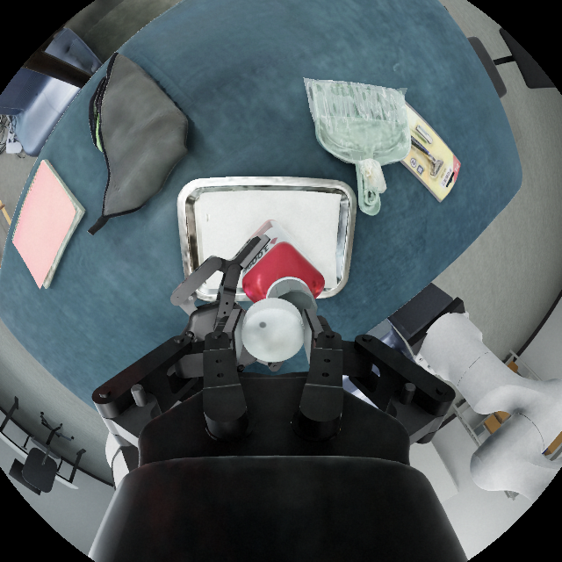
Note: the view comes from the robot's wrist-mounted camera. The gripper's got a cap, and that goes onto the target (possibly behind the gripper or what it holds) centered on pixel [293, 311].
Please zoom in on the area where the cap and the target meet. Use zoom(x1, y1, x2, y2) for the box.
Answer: zoom(190, 250, 340, 400)
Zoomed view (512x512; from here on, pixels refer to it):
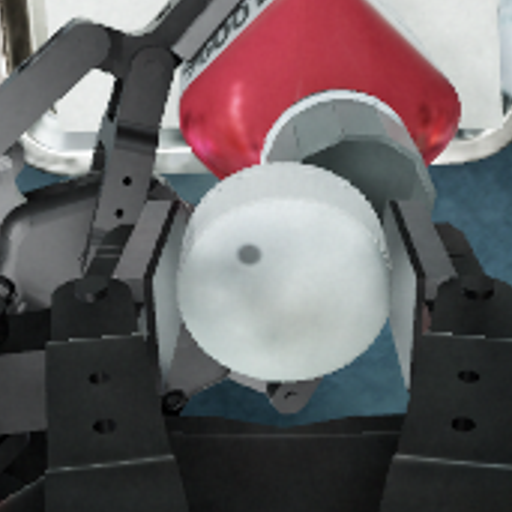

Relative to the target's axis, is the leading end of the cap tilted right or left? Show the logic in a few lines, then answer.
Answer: Leading end at (283, 253)
10 mm back along its center line: (284, 277)
If it were straight, that would be at (288, 282)
The difference has a component of 2.4 px left
At about 5.18 px/mm, that's 2.4 / 5.18 = 0.5 mm
Its tail end leans asin(0.5 / 10) = 3° that way, so its leading end points right
Final answer: Right

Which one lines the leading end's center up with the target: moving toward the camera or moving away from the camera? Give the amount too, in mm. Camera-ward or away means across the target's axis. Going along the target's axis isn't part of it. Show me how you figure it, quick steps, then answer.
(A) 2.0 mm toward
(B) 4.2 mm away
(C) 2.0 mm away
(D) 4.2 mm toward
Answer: Leading end at (283, 253), target at (352, 209)
Gap along the axis ≈ 3.9 mm
Pushed straight on, it lands at (282, 242)
Its miss has a component of 16.6 px away from the camera
Scale that way ≈ 3.99 px/mm
Offset = 16.6 / 3.99 = 4.2 mm
Final answer: D

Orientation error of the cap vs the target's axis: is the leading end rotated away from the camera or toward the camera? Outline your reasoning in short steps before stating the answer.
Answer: Leading end at (283, 253)
10 mm back along its center line: (284, 277)
If it were straight, that would be at (288, 282)
The difference has a component of 5.3 px toward the camera
At about 4.09 px/mm, that's 5.3 / 4.09 = 1.3 mm
Its tail end leans asin(1.3 / 10) = 7° that way, so its leading end points away from the camera
Final answer: Away

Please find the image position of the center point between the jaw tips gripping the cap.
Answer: (284, 256)

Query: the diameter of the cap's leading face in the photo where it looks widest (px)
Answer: 200 px

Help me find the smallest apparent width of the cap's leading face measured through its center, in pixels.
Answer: 175 px

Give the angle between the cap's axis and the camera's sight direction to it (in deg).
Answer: 29 degrees

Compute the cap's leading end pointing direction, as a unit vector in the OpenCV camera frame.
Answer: [-0.05, -0.31, 0.95]

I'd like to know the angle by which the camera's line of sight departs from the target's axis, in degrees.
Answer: 34 degrees
